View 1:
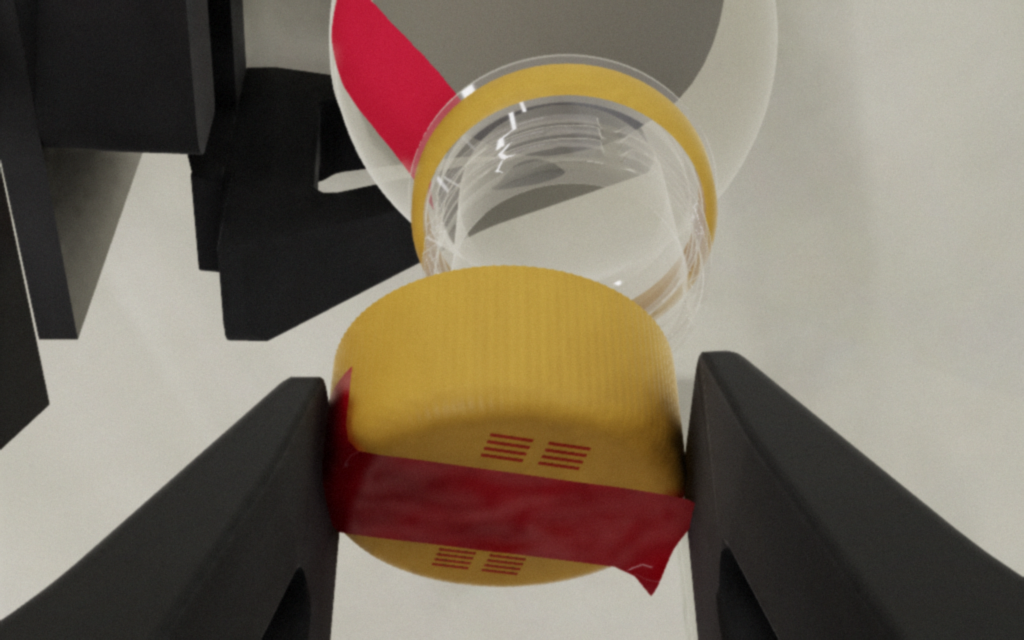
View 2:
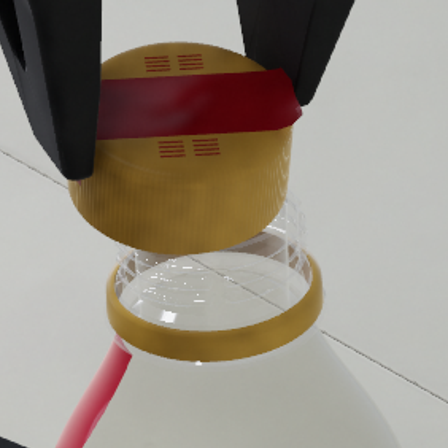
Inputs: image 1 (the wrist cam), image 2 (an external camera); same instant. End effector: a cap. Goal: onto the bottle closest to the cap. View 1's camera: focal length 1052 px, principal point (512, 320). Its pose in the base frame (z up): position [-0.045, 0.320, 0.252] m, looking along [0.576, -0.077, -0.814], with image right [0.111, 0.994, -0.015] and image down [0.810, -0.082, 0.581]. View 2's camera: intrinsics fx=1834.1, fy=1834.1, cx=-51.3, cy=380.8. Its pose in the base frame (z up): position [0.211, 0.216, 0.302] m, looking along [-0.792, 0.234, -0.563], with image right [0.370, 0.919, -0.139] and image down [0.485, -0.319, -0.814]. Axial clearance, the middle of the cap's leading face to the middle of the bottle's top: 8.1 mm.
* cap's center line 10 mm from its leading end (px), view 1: (504, 479)

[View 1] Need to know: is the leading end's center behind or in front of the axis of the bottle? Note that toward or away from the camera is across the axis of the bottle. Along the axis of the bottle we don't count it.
behind
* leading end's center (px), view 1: (504, 382)
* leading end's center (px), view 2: (176, 179)
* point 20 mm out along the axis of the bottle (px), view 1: (576, 438)
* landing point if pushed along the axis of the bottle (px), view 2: (180, 230)
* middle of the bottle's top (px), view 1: (568, 291)
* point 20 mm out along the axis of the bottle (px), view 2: (199, 77)

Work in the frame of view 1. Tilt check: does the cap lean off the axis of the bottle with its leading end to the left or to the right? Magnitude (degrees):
1° left

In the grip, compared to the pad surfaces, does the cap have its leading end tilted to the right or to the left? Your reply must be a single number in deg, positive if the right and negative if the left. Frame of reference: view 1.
0
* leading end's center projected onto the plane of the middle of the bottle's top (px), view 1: (505, 327)

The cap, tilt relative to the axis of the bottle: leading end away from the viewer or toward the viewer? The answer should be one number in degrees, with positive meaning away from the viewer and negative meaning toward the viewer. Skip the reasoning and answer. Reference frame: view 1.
-14
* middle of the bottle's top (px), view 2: (208, 206)

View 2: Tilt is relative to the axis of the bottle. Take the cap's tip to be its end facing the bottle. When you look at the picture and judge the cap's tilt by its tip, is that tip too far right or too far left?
The tip is too far left.

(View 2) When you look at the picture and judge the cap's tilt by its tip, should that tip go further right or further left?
The tip should go further right.
